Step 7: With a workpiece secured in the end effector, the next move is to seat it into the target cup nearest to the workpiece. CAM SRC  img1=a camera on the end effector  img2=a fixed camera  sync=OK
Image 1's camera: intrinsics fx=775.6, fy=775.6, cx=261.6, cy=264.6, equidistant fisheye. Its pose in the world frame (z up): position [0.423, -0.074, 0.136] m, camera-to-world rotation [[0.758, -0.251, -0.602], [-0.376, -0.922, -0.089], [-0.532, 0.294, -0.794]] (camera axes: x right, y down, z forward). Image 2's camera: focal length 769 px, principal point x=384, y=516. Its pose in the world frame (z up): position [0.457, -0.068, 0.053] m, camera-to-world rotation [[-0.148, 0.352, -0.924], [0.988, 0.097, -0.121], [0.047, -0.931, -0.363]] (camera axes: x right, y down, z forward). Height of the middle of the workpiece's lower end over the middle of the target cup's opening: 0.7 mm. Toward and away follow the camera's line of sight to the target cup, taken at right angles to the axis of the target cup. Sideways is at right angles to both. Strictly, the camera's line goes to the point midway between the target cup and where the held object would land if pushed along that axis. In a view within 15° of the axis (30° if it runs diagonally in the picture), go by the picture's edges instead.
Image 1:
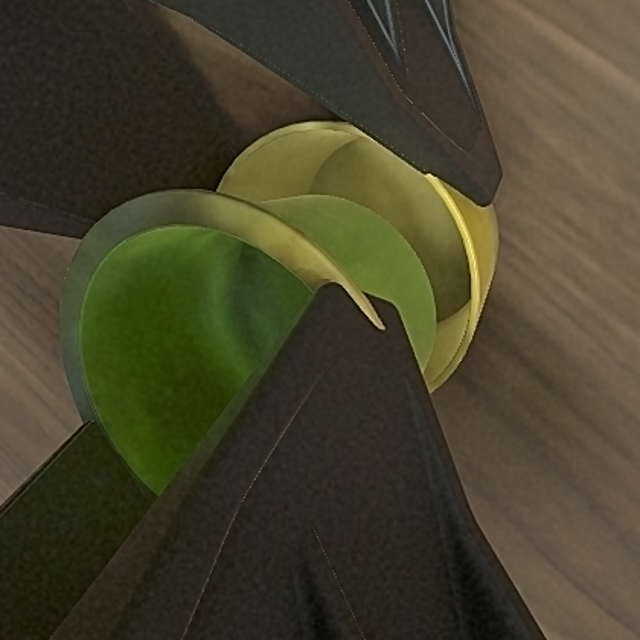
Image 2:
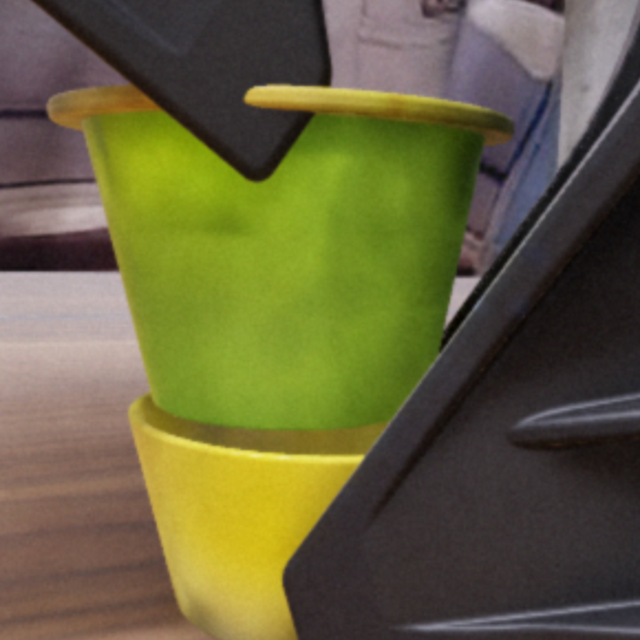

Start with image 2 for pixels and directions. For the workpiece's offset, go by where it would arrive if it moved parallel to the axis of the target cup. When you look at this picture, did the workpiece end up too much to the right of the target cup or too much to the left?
left
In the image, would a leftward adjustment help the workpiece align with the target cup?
No
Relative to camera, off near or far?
Far
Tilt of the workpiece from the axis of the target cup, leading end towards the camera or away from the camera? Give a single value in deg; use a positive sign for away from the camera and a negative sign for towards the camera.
0
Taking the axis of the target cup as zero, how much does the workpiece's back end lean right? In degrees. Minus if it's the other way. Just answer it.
-1
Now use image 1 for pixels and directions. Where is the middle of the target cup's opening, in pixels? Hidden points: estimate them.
x=330, y=275
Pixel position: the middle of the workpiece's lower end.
x=328, y=305
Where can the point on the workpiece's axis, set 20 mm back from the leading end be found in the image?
x=268, y=352
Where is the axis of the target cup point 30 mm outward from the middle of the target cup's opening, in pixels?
x=229, y=342
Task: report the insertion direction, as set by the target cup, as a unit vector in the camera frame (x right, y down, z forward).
[0.53, -0.29, 0.79]
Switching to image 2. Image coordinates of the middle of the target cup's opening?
x=322, y=406
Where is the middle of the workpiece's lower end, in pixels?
x=293, y=395
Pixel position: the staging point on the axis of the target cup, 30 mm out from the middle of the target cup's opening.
x=326, y=171
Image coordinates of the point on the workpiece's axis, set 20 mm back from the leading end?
x=291, y=247
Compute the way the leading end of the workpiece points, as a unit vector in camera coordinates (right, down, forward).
[-0.03, 0.93, 0.37]
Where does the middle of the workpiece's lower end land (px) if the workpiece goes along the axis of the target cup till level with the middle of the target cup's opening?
x=293, y=400
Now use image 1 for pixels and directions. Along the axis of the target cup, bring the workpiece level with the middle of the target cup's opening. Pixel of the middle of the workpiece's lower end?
x=330, y=304
